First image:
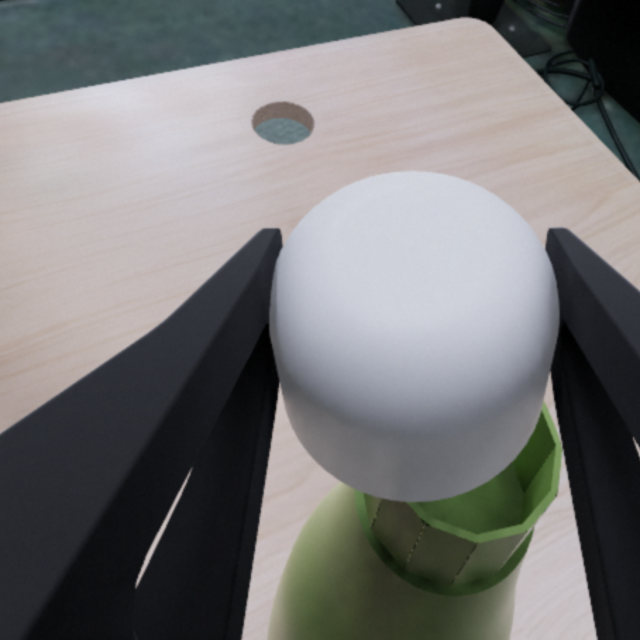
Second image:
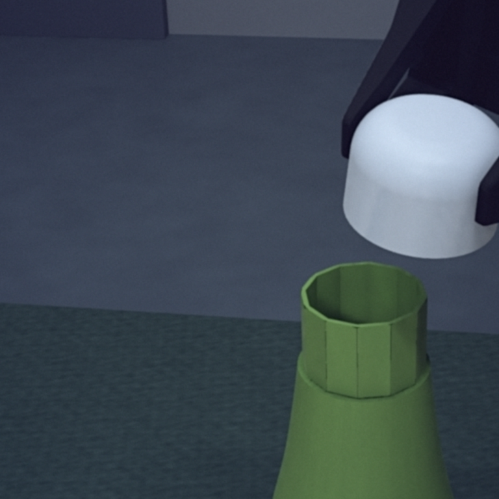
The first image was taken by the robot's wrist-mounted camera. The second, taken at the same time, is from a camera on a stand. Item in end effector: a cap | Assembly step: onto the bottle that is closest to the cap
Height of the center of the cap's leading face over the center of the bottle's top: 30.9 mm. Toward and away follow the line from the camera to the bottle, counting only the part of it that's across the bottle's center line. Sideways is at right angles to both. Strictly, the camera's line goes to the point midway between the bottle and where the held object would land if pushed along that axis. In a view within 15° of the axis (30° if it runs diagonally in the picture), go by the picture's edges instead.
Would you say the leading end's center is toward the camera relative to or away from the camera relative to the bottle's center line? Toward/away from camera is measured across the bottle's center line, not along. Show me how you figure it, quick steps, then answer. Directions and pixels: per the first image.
The first image: leading end at [412, 365], bottle at [470, 437]
The second image: leading end at [419, 212], bottle at [363, 293]
Let g be the gap along the axis, d the offset away from the first image's camera, and s the offset to the right in the first image
s ≈ -14.4 mm
In the first image it looks 4.8 mm out along the axis: 0.47 g + 0.88 d + 0.08 s = 4.8
In the second image it looks 22.6 mm out along the axis: 0.86 g - 0.27 d + 0.44 s = 22.6
Solving: g = 30.6 mm, d = -9.6 mm
So: toward

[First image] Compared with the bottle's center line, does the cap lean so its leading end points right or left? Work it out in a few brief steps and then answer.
Leading end at [412, 365]
30 mm back along its center line: [416, 249]
If it were straight, that would be at [449, 255]
The difference has a component of 32.9 px left
At about 7.17 px/mm, that's 32.9 / 7.17 = 4.6 mm
Its top leans asin(4.6 / 30) = 9° that way, so its leading end points right
So: right

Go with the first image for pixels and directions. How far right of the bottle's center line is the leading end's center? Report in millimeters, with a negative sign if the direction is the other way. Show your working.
Leading end at [412, 365], bottle at [470, 437]
Gap along the axis ≈ 30.9 mm
Pushed straight on, it lands at [385, 447]
Its miss has a component of 75.7 px left
Scale that way ≈ 5.24 px/mm
Offset = 75.7 / 5.24 = 14.4 mm
So: -14.4
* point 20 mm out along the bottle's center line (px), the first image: [495, 388]
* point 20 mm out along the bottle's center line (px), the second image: [363, 234]
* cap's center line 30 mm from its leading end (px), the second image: [434, 120]
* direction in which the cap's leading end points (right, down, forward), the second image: [-0.06, 0.81, 0.59]
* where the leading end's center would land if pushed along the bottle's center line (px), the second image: [418, 306]

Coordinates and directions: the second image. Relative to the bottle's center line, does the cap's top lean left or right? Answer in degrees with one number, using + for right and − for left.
7

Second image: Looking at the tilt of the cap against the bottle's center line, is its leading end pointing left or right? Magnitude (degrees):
left, 7°
